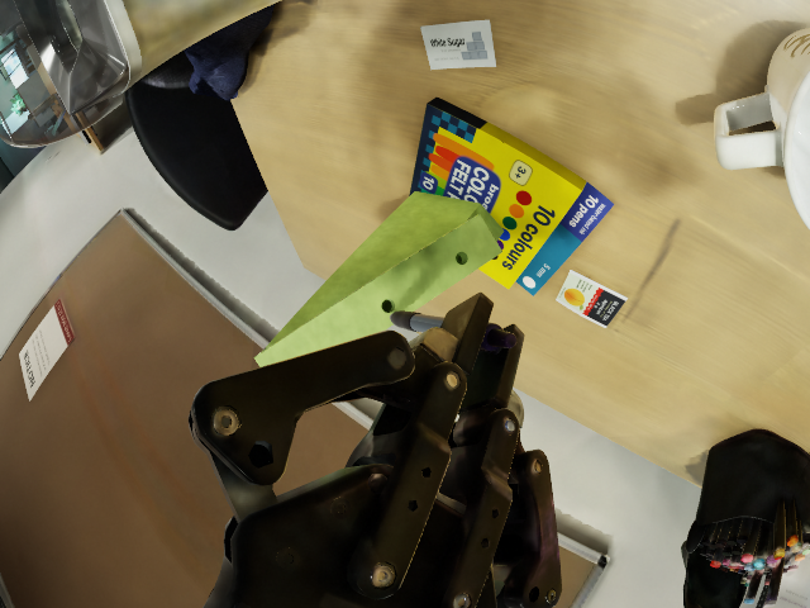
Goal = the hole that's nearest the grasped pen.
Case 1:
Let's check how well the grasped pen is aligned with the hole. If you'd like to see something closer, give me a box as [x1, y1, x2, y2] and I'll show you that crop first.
[340, 240, 470, 370]
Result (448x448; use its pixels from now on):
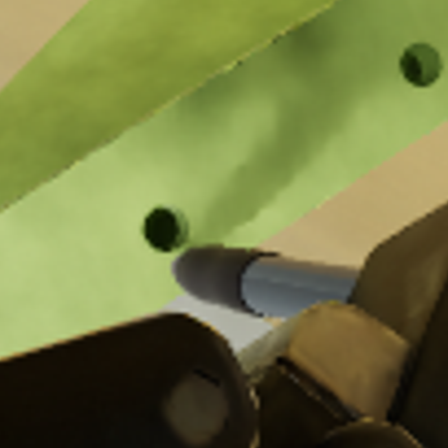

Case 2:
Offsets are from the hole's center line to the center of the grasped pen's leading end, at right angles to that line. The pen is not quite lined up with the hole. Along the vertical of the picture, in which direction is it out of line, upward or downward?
Downward

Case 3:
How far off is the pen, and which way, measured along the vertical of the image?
8 mm toward the bottom

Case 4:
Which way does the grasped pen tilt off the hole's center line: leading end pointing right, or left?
Left

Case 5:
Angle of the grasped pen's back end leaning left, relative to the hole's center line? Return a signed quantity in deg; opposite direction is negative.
-6
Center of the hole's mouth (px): [166, 228]
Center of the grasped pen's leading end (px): [179, 267]
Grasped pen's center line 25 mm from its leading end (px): [217, 275]
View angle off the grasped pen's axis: 16°
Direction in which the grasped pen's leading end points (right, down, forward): [-0.31, -0.02, 0.95]
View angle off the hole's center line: 9°

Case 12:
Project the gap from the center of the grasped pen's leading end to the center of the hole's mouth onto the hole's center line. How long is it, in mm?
Hard to tell when looking along the axis: roughly 0 to 11 mm. A side view would help.
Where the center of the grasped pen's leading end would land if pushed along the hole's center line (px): [177, 266]
